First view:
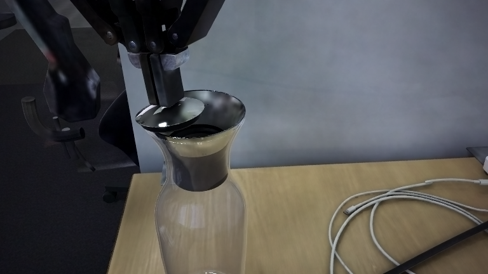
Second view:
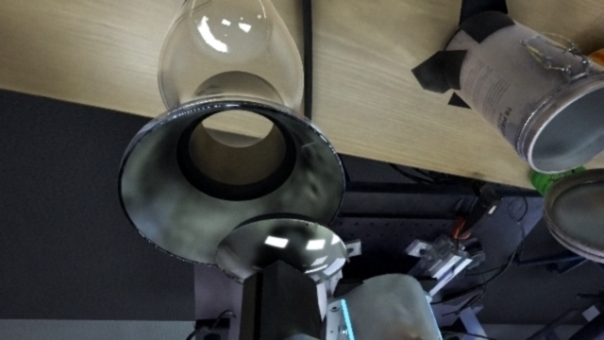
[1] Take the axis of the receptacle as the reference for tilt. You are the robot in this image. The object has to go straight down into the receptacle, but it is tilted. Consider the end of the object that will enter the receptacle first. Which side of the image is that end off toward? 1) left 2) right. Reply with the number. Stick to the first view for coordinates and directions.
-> 2
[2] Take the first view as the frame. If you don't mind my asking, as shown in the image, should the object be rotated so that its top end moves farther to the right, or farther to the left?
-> Its top end should move 6° farther to the right.
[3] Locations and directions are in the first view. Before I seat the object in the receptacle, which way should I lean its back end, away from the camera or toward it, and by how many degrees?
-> Toward the camera, by 6 degrees.
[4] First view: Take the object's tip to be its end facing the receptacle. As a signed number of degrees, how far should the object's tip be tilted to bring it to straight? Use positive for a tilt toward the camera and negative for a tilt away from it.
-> -6°
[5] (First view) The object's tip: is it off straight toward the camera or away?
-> Toward, by 6°.
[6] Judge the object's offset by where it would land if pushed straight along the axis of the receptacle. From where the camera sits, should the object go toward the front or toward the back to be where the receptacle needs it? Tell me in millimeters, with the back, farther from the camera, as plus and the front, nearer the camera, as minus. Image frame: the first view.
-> +19.9 mm
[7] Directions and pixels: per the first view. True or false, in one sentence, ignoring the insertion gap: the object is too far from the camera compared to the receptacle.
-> False, it is not too far from the camera.
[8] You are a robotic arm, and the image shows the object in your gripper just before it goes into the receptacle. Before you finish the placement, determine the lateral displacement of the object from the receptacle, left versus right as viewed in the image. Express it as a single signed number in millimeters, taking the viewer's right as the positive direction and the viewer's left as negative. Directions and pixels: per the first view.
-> -17.5 mm
